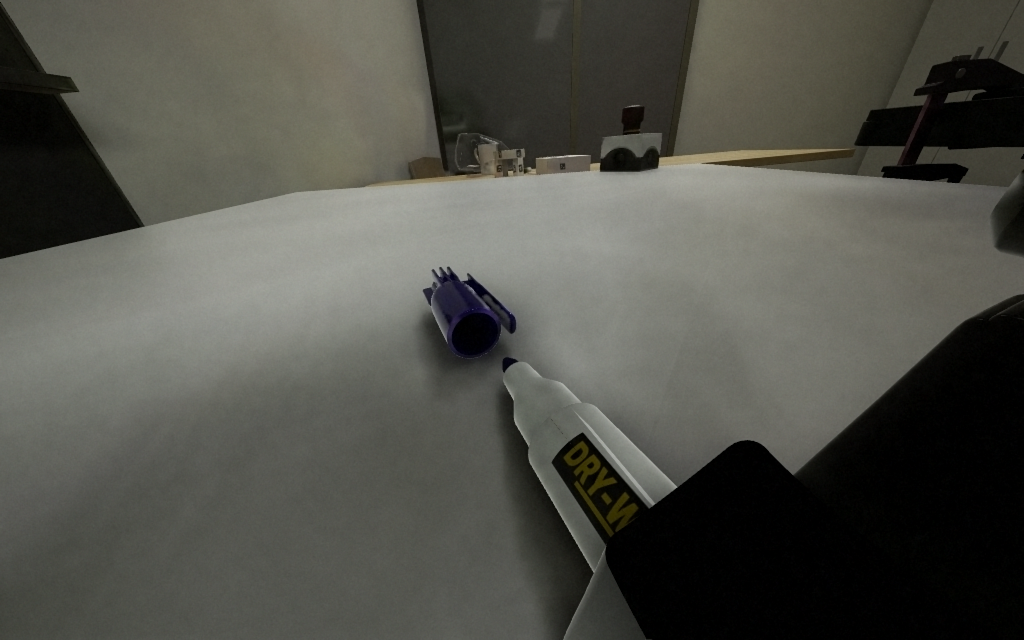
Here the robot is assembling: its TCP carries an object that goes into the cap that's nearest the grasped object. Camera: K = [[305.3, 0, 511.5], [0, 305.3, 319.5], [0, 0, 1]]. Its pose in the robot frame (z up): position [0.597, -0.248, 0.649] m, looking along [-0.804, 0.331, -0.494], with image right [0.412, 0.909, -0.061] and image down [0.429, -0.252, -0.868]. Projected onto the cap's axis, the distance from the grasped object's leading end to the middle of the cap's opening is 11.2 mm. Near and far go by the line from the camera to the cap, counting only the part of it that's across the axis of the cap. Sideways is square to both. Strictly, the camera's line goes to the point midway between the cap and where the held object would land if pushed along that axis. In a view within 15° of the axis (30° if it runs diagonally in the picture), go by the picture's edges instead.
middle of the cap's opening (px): (475, 334)
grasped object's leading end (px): (505, 359)
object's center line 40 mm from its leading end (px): (611, 496)
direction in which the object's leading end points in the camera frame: [-0.39, -0.38, 0.84]
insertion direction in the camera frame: [-0.41, -0.43, 0.80]
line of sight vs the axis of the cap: 34°
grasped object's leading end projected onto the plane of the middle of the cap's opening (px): (489, 338)
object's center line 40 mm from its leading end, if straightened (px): (612, 505)
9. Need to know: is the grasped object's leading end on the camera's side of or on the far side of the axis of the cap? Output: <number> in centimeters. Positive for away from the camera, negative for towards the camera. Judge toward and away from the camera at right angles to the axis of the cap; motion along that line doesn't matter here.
0.38
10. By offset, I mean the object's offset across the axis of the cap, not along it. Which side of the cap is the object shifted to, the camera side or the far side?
The far side, 3.8 mm.
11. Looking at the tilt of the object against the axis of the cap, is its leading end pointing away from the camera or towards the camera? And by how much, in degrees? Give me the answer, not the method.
away, 4°
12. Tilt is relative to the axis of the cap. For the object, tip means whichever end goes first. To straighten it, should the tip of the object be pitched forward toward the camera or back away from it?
The tip should be pitched forward toward the camera.
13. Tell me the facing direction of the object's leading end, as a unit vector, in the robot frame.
[-1.00, 0.01, -0.06]
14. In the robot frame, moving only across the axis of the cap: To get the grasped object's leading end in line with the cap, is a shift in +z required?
yes
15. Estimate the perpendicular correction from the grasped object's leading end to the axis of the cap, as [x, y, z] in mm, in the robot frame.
[0.0, -3.9, 2.5]
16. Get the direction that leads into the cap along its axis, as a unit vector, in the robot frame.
[-1.00, 0.00, 0.00]
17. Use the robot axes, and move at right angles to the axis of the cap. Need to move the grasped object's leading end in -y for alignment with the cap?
yes
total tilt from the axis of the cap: 4°
